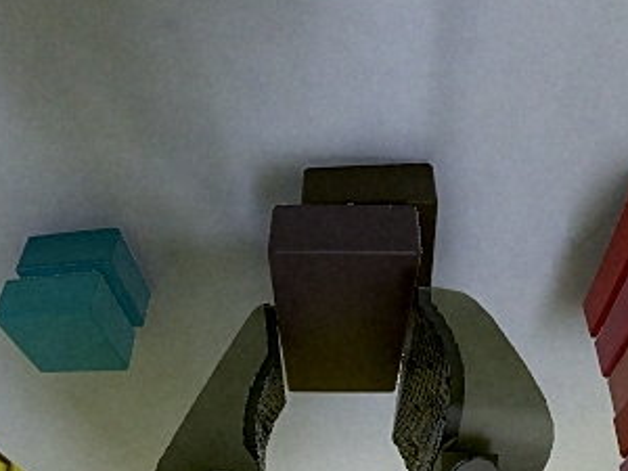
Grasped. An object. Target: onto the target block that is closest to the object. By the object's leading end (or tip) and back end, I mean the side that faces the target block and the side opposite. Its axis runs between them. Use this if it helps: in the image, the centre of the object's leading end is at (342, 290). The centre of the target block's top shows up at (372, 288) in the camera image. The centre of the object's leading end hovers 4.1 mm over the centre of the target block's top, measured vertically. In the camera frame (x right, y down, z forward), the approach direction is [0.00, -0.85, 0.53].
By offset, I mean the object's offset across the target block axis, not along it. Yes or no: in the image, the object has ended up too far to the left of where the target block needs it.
Yes
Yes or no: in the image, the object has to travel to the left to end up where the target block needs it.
No
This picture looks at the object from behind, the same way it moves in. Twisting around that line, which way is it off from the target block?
Clockwise.
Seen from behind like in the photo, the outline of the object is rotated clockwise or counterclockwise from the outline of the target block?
clockwise
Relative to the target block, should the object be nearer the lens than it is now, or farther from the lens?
Farther
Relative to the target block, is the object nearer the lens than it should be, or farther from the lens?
Nearer
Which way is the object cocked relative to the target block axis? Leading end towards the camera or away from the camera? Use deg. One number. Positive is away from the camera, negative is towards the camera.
-1
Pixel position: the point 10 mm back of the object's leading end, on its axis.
(342, 325)
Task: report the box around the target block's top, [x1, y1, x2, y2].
[297, 199, 440, 353]
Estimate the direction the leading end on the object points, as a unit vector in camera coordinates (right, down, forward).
[0.00, -0.86, 0.51]
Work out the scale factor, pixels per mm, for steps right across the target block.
4.0
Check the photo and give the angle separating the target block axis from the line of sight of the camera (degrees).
53°
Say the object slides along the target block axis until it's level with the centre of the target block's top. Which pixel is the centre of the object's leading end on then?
(342, 277)
